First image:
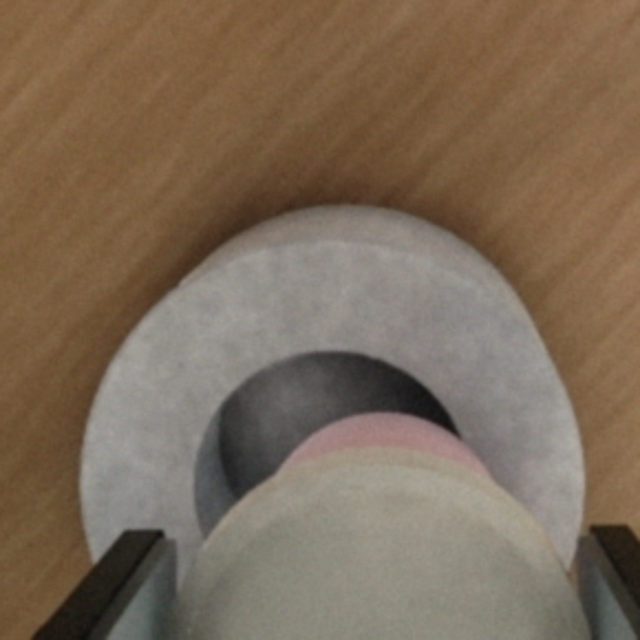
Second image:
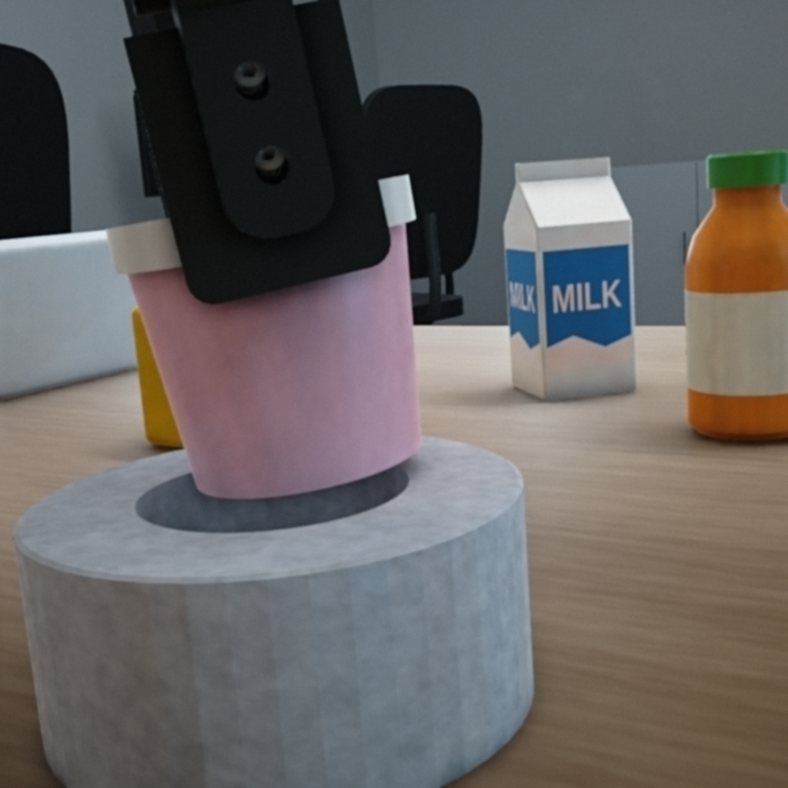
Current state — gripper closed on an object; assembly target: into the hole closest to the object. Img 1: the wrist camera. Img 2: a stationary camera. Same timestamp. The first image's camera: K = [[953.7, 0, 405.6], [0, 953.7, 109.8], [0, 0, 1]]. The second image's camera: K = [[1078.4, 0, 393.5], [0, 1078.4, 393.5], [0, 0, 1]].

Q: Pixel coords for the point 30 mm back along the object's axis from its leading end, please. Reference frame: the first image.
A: [379, 616]
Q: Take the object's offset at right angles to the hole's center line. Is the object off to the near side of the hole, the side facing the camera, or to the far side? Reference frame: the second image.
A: far
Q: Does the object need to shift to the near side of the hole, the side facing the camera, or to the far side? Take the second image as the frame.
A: near
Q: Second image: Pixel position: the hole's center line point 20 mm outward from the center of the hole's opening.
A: [263, 382]
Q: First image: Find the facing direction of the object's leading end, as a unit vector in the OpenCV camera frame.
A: [-0.01, 0.06, 1.00]
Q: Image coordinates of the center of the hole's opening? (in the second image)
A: [273, 489]
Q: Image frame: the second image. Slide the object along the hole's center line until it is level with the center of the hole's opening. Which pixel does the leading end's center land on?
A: [310, 471]
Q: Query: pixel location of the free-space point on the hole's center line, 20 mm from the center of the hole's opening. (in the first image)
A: [321, 542]
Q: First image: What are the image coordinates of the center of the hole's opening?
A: [331, 487]
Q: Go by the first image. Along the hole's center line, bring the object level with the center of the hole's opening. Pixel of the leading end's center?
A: [383, 531]
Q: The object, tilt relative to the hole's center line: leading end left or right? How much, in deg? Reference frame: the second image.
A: right, 6°
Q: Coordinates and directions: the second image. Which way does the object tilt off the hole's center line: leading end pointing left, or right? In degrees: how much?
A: right, 6°
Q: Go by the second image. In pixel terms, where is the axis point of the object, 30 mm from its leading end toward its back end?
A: [279, 308]
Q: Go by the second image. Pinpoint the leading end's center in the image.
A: [309, 460]
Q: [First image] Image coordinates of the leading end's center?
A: [382, 537]
